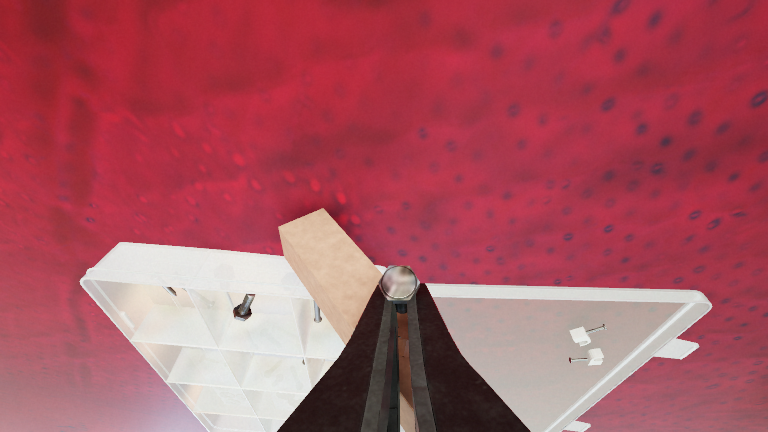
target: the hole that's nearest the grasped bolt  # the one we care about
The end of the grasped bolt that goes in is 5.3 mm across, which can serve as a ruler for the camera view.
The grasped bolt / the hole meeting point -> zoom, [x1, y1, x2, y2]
[300, 210, 480, 390]
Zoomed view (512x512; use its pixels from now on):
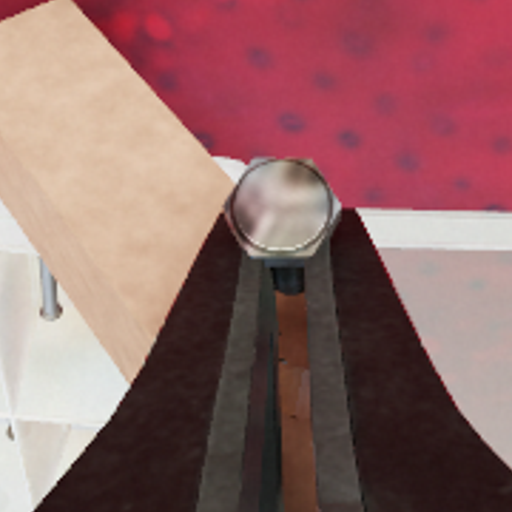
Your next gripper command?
Tilt the grasped bolt's back end 5 degrees right and 16 degrees away from the camera, pivoting on its leading end. Move the grasped bolt 3 mm right and 6 mm toward the camera. Then slide it straight in.
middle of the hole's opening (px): (298, 392)
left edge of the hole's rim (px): (272, 386)
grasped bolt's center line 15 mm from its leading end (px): (284, 225)
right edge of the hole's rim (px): (325, 398)
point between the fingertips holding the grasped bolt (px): (289, 247)
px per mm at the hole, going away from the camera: 8.2
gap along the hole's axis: 15 mm
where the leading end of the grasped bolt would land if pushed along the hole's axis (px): (279, 344)
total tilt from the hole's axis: 16 degrees
